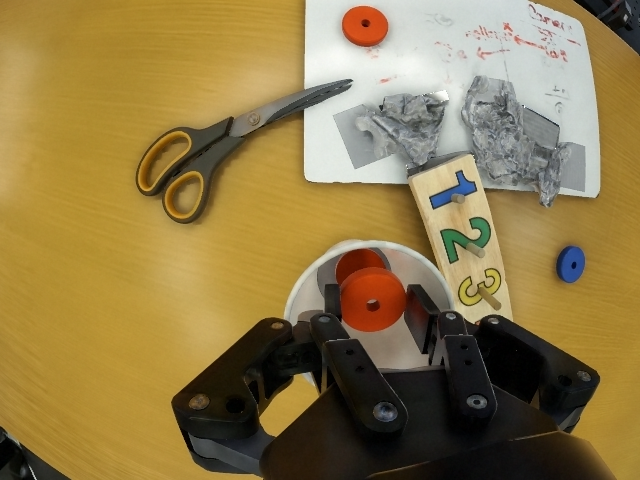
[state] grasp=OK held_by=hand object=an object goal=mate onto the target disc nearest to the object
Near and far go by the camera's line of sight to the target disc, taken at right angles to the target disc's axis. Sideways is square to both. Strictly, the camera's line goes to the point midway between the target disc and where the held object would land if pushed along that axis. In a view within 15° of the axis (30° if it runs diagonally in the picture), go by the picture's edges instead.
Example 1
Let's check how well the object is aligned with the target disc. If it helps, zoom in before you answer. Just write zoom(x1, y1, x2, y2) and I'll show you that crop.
zoom(290, 180, 450, 340)
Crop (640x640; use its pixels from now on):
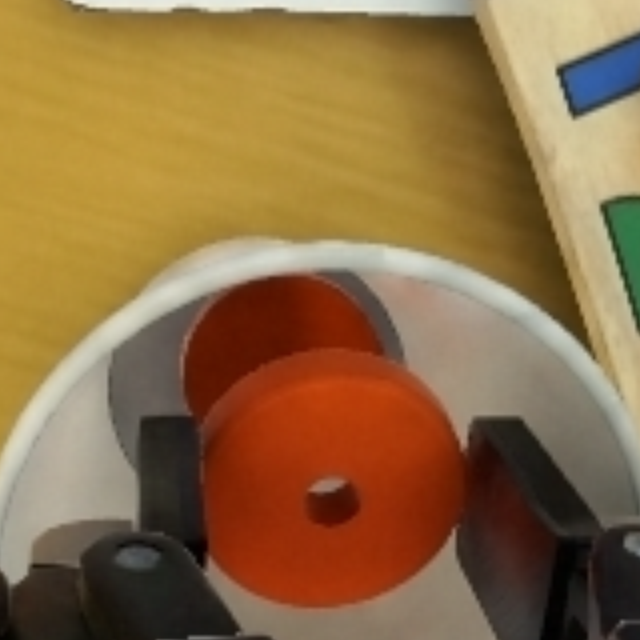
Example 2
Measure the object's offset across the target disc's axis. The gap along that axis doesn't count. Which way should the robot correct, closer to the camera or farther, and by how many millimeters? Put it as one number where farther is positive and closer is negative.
+2 mm
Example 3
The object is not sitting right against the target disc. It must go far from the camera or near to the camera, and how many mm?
Far from the camera, by 2 mm.
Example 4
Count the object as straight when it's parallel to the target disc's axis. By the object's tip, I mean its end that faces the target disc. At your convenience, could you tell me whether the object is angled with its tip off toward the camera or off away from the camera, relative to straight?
Toward
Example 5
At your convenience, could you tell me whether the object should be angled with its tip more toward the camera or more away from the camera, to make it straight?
Away
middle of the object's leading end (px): (322, 464)
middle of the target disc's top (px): (285, 377)
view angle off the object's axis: 32.3 deg
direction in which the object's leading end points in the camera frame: [0.01, -0.36, 0.93]
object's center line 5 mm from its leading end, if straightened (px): (327, 476)
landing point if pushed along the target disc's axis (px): (281, 366)
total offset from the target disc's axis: 2 mm
